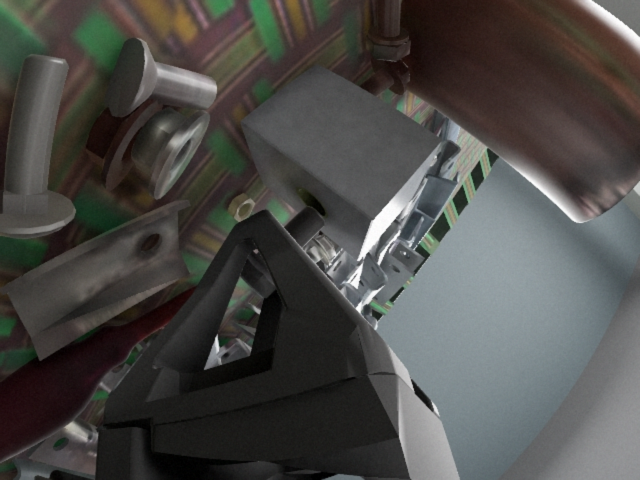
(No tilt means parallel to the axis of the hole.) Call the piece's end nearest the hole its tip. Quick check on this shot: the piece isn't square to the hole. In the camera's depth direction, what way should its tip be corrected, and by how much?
Away from the camera, 4°
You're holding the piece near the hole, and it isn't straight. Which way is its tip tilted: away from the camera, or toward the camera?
toward
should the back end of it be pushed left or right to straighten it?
right
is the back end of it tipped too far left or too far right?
left
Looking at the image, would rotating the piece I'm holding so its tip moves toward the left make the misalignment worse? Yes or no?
No
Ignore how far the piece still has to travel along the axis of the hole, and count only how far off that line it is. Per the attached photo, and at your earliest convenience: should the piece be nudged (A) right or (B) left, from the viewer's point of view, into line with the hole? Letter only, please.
B
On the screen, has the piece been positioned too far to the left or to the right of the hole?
It has been positioned too far to the right.
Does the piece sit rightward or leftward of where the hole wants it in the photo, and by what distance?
Rightward, 4 mm
